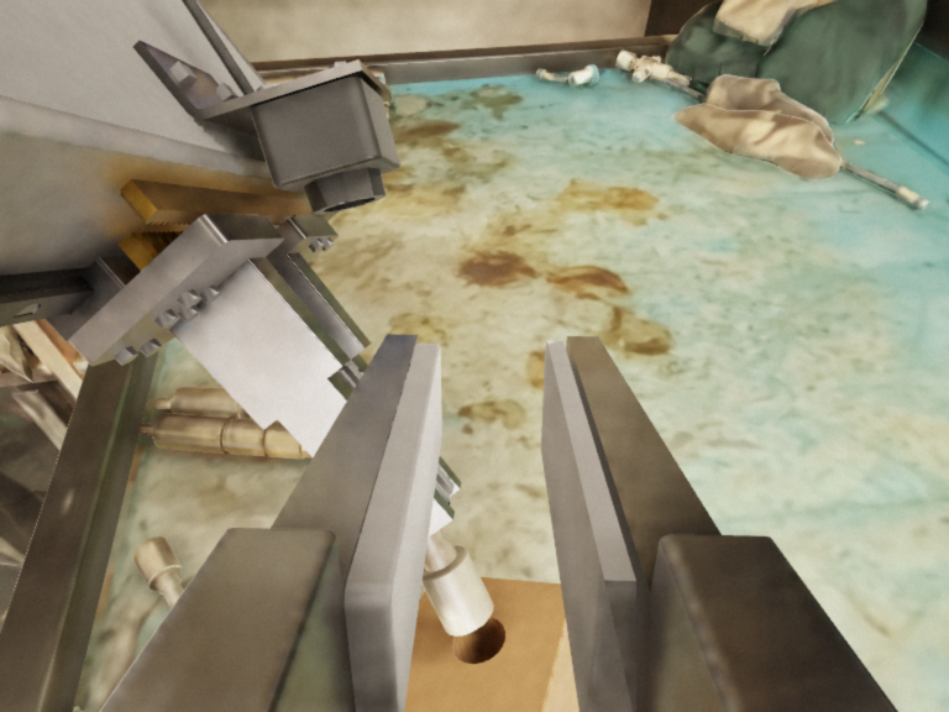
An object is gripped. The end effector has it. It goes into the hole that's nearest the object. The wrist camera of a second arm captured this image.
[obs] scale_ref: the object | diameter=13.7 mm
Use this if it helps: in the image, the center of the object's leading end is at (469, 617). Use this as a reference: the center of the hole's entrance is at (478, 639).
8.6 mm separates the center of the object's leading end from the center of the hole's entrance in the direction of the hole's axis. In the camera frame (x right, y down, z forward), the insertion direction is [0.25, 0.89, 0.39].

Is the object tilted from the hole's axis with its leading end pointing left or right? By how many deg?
right, 7 degrees
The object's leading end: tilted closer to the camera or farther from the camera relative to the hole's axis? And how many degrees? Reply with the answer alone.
closer, 15 degrees
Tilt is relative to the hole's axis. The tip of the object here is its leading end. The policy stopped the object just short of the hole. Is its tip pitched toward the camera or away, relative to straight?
Its tip is pitched toward the camera.
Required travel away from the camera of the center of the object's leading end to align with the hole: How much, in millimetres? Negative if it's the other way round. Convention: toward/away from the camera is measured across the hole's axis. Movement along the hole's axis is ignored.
0.5
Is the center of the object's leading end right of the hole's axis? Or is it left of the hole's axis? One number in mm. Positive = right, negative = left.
-0.3
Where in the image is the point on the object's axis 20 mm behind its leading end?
(437, 552)
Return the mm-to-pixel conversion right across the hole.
3.8
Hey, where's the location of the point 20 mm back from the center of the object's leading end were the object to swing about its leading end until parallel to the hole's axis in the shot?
(449, 559)
